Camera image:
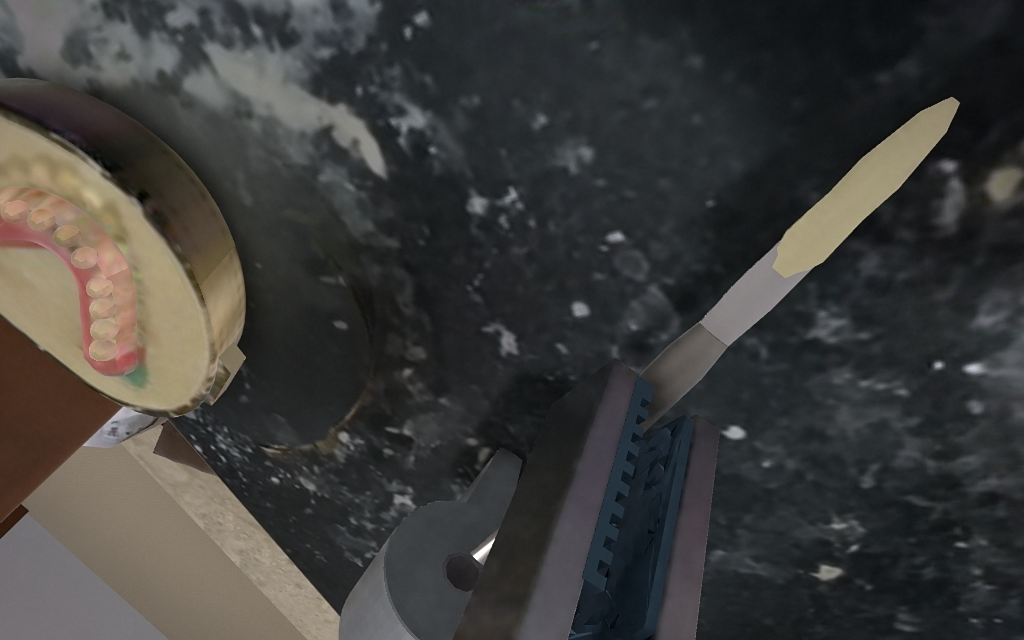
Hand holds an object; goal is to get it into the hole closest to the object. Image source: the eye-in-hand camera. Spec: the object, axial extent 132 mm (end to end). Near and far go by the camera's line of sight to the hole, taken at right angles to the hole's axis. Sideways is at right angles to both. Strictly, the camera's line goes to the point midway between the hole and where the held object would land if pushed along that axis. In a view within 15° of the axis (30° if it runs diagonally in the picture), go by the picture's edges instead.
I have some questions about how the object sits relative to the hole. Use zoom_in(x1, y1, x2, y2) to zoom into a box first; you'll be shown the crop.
zoom_in(390, 520, 510, 640)
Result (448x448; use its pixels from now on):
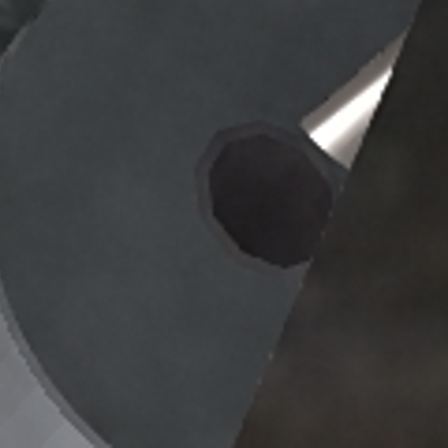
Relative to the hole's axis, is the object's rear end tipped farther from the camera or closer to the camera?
farther
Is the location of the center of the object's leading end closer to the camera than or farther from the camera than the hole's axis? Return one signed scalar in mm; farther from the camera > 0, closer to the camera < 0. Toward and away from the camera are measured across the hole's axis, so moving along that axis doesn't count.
-8.9
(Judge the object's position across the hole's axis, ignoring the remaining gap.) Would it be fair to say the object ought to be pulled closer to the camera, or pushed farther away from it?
pushed
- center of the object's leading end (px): (335, 150)
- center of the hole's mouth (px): (272, 199)
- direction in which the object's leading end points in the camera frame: [-0.57, 0.70, 0.43]
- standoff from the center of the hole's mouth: 22.5 mm
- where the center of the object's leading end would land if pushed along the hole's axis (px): (205, 290)
